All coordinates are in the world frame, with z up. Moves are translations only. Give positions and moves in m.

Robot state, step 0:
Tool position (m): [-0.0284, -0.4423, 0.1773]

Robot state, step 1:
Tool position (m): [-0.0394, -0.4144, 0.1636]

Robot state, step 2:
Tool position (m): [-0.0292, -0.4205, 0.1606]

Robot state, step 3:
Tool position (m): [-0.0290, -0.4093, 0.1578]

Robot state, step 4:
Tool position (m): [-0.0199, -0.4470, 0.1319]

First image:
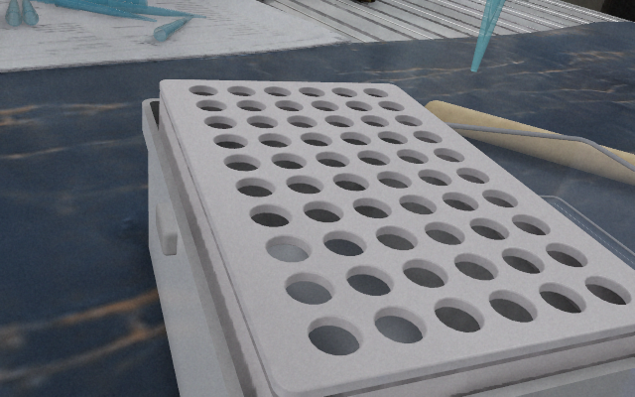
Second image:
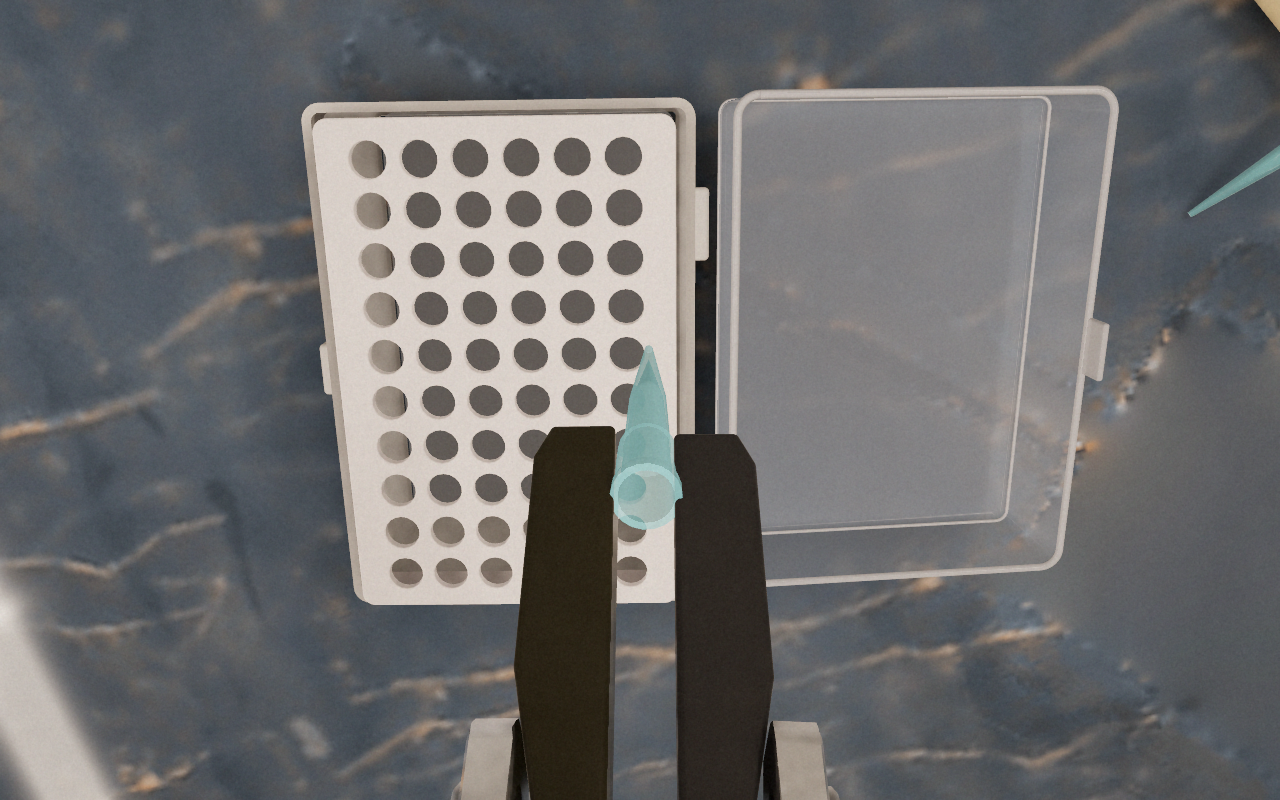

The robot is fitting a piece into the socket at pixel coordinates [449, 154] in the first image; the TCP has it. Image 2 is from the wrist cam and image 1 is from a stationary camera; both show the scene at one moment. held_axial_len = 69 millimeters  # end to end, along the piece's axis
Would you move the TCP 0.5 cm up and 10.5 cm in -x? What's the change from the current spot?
[-0.1050, 0.0000, 0.0050]

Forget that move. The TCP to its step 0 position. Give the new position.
[-0.0284, -0.4423, 0.1773]

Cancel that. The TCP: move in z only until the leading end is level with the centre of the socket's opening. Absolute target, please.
[-0.0199, -0.4470, 0.1123]
